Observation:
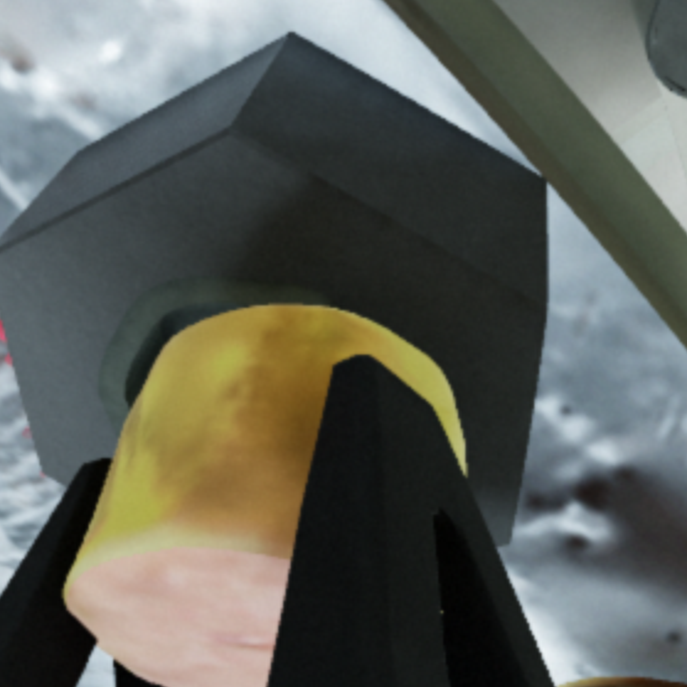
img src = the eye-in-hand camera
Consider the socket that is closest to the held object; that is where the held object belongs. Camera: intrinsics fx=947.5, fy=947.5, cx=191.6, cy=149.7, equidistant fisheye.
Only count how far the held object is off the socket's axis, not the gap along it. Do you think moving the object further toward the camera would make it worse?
Yes
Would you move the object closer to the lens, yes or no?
No
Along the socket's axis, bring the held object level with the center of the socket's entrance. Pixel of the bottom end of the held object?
(326, 323)
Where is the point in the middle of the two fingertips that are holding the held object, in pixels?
(247, 434)
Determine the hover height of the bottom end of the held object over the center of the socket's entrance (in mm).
14.7 mm
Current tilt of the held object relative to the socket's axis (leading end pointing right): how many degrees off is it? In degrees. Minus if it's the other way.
-8
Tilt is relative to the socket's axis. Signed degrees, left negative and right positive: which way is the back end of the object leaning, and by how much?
+8°
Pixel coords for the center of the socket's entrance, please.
(253, 414)
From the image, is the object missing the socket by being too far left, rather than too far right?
No
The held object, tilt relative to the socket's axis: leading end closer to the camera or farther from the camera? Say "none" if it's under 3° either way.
Closer
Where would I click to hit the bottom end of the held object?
(301, 398)
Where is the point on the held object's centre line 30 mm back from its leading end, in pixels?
(260, 630)
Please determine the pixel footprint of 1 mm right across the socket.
7.1
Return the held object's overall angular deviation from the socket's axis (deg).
10°
